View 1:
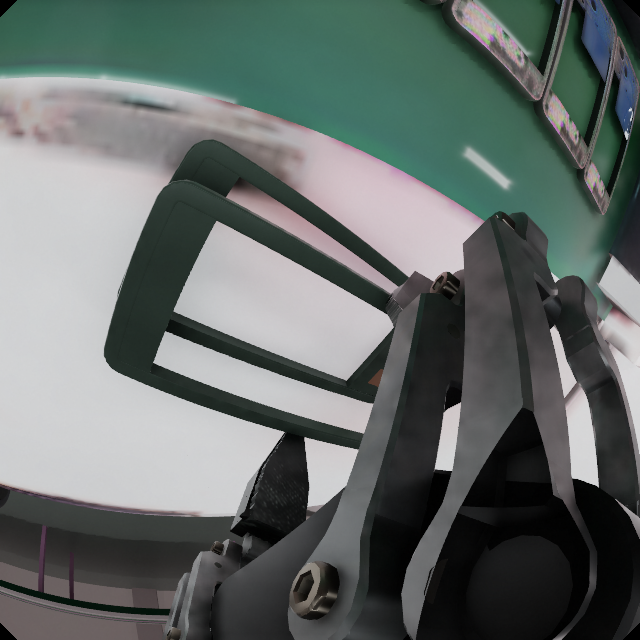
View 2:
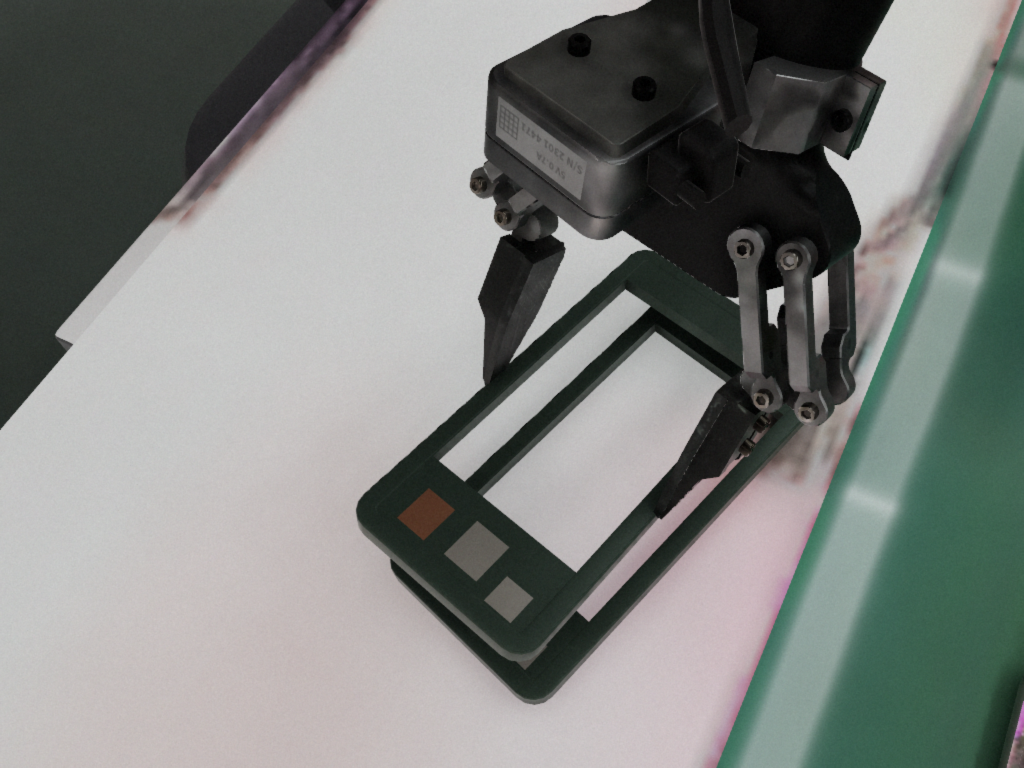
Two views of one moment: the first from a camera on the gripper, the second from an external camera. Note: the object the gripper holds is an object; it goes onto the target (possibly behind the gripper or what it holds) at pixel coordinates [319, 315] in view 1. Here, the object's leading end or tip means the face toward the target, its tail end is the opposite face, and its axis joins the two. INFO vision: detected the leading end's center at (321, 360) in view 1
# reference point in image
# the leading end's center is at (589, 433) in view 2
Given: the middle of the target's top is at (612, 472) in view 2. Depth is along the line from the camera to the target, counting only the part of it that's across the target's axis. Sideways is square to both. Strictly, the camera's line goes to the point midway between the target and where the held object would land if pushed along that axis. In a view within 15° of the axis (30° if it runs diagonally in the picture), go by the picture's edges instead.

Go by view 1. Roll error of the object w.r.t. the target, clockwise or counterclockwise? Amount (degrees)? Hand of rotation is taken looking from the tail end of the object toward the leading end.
counterclockwise, 3.5°
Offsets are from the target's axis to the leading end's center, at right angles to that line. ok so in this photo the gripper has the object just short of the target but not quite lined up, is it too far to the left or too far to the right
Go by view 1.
too far to the left
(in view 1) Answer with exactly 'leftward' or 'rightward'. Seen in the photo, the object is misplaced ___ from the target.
leftward
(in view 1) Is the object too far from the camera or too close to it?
Too far from the camera, by 6.2 mm.
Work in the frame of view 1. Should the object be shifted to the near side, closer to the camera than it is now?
Yes
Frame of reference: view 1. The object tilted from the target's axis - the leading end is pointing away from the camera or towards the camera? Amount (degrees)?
away, 8.1°
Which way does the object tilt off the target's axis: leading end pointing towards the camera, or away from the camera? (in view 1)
away
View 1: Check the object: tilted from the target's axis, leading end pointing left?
no
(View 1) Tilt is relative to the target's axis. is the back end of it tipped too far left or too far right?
left
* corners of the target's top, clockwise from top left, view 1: (201, 128), (458, 319), (377, 407), (110, 309)
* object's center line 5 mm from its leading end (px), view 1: (324, 366)
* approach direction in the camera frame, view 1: [-0.31, -0.54, 0.78]
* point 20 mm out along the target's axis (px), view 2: (613, 447)
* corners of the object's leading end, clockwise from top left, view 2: (346, 519), (640, 253), (800, 358), (521, 673)
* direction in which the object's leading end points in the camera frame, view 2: [-0.06, 0.57, 0.82]
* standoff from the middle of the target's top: 19.6 mm
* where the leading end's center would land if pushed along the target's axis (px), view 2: (589, 457)
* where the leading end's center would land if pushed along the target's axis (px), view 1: (308, 333)
